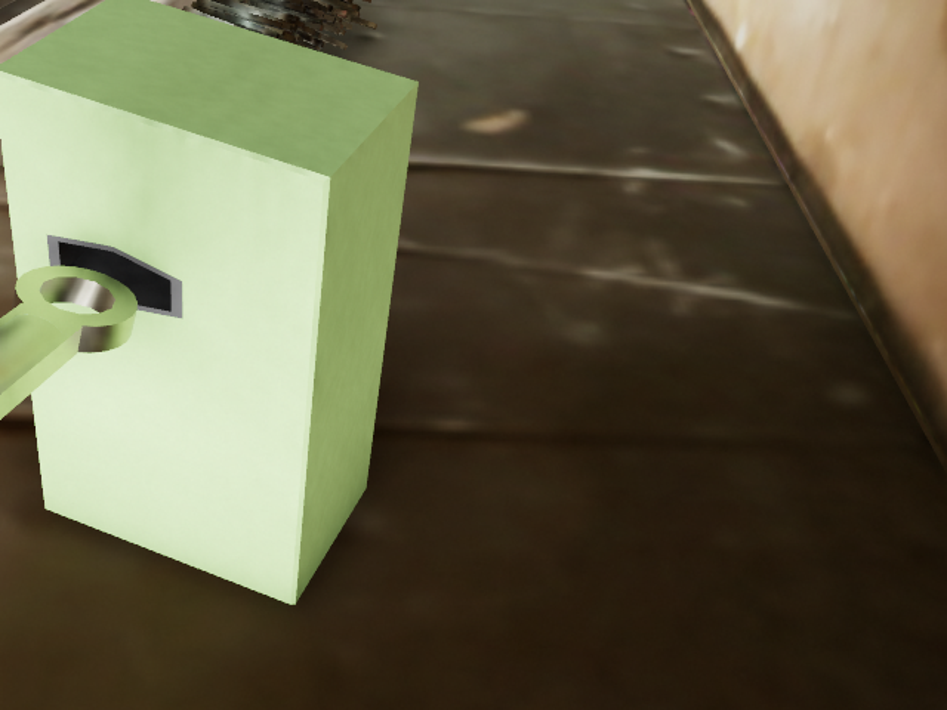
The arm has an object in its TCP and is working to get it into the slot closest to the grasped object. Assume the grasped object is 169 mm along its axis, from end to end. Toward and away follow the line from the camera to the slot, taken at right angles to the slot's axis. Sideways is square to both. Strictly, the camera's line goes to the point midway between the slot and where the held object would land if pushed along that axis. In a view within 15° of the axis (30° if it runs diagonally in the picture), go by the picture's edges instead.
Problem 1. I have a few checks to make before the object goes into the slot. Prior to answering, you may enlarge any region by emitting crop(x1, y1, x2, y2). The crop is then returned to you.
crop(0, 180, 330, 510)
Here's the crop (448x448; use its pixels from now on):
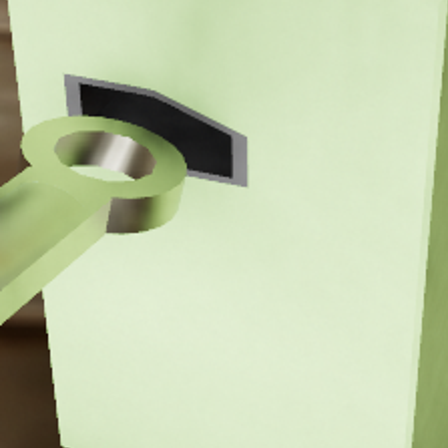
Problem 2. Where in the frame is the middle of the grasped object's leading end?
(138,144)
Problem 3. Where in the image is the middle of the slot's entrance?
(155,130)
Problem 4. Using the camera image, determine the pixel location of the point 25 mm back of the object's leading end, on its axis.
(19,238)
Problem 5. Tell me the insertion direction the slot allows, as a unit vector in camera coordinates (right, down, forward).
[0.33, -0.57, 0.75]
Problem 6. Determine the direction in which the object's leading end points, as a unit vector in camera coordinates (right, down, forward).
[0.18, -0.41, 0.89]
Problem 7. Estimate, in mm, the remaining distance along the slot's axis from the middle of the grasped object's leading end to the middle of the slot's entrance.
3.5 mm
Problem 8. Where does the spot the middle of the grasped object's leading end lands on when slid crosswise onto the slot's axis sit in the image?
(138,147)
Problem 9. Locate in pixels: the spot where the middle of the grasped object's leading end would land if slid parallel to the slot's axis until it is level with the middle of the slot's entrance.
(156,128)
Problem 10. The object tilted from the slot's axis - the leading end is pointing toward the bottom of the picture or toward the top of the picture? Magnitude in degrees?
down, 2.6°
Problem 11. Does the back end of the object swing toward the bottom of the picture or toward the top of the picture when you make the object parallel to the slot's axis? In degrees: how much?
down, 2.6°
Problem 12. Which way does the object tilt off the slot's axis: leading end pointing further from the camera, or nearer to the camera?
further
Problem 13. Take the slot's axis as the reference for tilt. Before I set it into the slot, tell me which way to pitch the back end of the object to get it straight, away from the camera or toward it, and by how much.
Away from the camera by 14.4°
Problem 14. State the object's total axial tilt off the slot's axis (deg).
14.6°
